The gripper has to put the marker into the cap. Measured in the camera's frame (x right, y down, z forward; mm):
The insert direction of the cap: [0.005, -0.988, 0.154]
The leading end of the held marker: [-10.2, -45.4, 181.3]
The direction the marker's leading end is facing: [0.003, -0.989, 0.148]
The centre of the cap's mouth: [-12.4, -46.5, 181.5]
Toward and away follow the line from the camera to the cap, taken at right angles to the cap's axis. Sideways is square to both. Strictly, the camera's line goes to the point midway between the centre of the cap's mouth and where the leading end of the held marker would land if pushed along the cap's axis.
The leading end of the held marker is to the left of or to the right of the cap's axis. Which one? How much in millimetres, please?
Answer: 2.2 mm right
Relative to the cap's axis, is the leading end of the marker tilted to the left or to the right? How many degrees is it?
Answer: 0 deg
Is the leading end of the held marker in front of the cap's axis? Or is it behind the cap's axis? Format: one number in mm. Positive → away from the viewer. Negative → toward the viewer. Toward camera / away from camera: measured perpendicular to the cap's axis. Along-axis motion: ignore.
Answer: -0.2
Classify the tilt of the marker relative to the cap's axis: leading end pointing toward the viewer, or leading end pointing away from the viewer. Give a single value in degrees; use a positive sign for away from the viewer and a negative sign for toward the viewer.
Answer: 0
